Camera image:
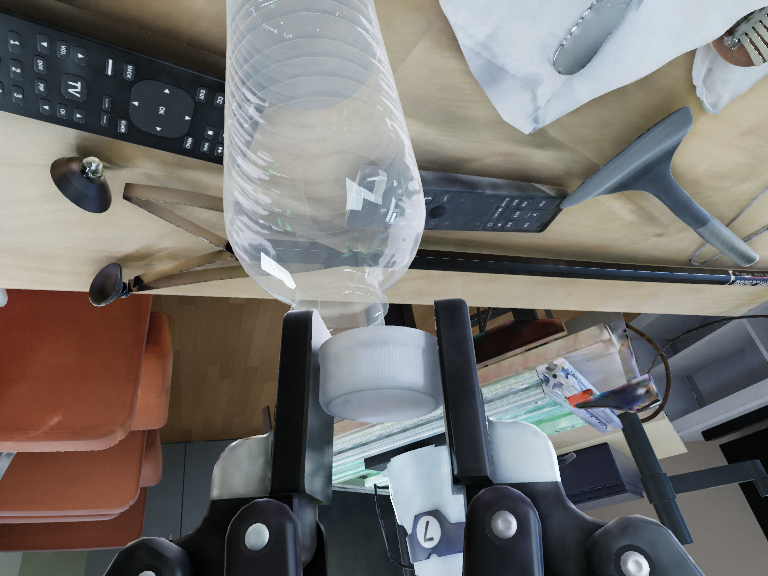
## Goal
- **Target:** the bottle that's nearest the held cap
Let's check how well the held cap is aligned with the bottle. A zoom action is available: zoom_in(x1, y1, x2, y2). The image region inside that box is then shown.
zoom_in(190, 110, 580, 500)
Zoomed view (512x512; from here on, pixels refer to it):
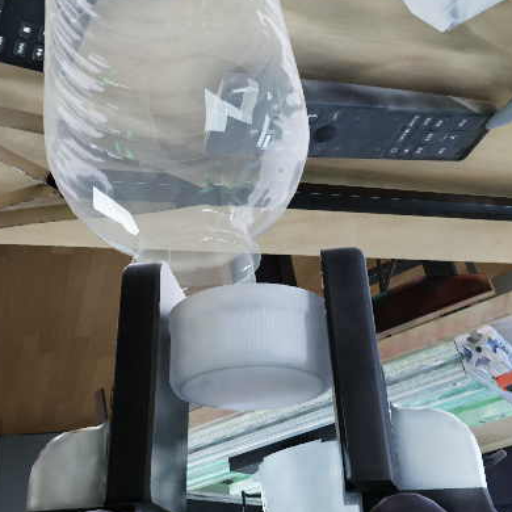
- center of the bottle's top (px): (196, 270)
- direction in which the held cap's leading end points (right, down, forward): [-0.03, -0.86, 0.51]
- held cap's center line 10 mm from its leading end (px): (253, 376)
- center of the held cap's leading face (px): (251, 319)

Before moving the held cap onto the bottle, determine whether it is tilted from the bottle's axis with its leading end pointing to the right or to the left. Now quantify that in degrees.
right, 7.1 degrees

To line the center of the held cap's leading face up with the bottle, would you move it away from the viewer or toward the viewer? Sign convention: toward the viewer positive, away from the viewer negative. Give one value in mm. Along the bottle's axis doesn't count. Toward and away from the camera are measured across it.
-17.0
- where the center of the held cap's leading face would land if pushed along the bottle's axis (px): (234, 219)
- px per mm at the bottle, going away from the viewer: 2.3
